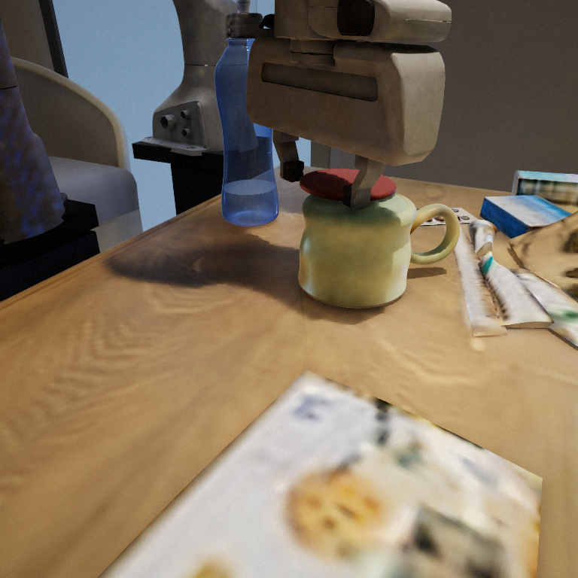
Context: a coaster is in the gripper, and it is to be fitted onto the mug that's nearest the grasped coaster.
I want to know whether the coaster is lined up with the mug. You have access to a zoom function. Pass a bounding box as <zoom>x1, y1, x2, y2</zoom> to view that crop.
<zoom>230, 120, 470, 360</zoom>
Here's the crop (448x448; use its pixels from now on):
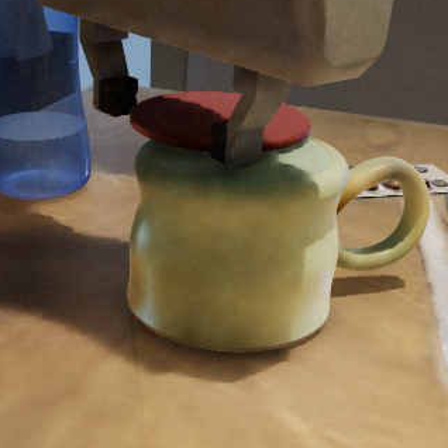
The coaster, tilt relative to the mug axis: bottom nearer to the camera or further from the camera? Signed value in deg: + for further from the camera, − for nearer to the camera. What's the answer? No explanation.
+1
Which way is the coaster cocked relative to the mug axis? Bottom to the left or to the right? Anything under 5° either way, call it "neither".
neither
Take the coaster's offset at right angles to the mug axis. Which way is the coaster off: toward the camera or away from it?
Away from the camera, 33.3 mm.
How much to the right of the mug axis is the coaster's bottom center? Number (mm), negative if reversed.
-11.7
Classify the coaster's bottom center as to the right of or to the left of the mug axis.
left
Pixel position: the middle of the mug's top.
(241, 152)
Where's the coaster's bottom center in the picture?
(219, 123)
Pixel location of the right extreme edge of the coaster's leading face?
(310, 129)
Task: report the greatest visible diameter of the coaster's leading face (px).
181
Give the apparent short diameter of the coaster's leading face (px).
54
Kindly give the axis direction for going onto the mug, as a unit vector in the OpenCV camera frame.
[-0.01, 0.87, 0.49]
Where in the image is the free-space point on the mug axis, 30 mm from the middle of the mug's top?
(246, 87)
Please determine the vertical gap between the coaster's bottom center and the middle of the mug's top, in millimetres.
3.3
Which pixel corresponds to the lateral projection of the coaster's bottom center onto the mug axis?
(241, 145)
